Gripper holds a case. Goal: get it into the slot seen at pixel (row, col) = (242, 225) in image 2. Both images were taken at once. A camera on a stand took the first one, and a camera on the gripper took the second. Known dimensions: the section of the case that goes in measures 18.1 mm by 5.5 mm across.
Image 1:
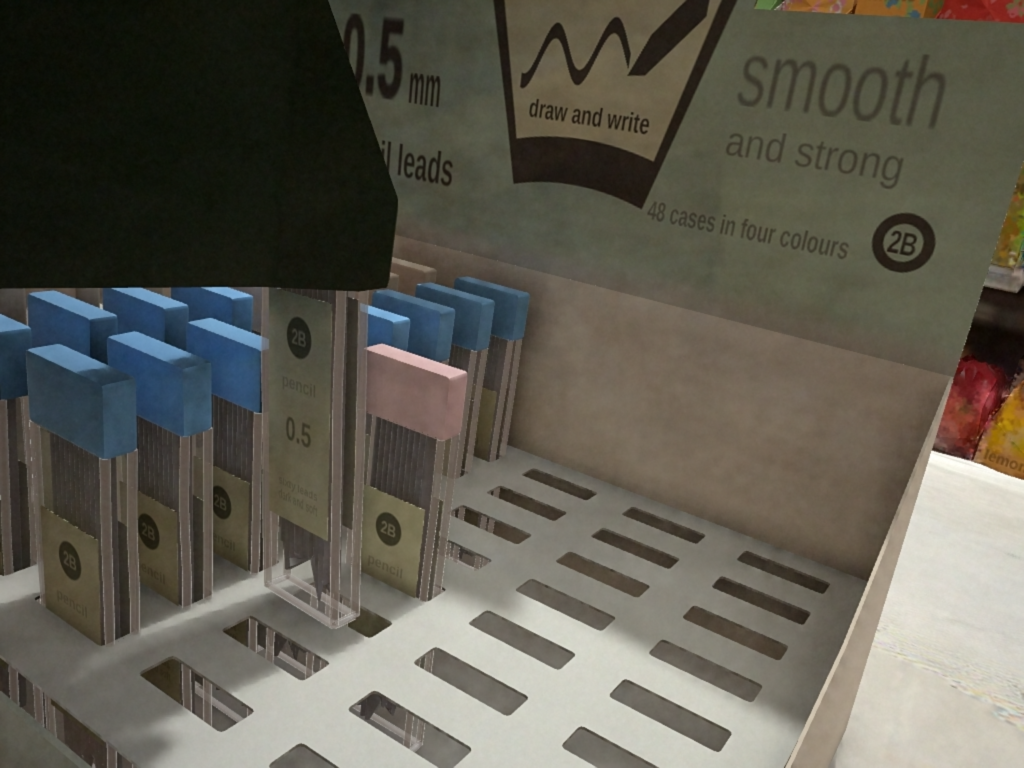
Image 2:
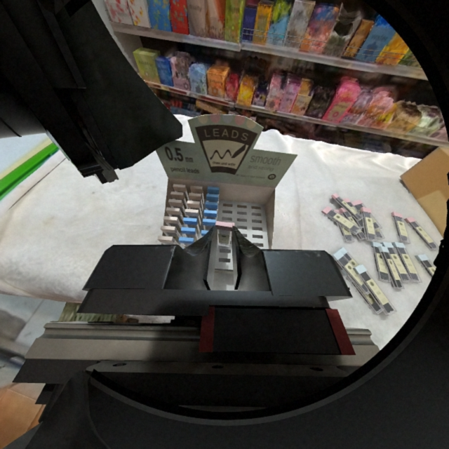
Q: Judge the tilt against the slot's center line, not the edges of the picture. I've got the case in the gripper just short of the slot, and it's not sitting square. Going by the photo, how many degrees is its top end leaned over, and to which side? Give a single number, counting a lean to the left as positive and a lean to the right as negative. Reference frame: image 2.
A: 4°
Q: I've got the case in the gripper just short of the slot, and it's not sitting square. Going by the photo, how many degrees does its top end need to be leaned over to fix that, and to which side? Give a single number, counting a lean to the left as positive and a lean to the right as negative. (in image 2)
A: -4°
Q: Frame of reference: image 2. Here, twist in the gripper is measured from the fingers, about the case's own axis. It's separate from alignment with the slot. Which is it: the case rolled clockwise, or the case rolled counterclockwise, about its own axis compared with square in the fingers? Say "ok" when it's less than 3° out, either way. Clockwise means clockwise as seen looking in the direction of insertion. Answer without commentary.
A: Clockwise
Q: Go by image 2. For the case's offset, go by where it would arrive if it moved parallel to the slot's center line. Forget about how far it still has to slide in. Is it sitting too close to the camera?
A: Yes
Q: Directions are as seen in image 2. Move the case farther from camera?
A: Yes
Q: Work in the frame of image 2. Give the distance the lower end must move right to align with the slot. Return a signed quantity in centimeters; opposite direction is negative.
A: +0.2
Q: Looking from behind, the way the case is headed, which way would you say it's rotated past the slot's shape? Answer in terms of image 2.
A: Clockwise.
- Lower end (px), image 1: (310, 602)
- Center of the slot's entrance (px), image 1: (341, 608)
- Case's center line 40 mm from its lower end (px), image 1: (313, 359)
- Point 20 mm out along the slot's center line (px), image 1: (350, 498)
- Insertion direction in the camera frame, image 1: [-0.13, 0.94, 0.32]
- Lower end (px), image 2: (223, 244)
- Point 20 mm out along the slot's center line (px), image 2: (226, 238)
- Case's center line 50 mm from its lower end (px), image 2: (224, 232)
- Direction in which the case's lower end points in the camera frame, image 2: [-0.01, 0.43, 0.90]
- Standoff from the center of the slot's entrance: 0.2 cm
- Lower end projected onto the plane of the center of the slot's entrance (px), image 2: (223, 244)
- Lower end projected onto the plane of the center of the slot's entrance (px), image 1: (309, 614)
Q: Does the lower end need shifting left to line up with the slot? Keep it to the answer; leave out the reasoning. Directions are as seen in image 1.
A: No
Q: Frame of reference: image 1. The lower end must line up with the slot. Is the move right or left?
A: Right
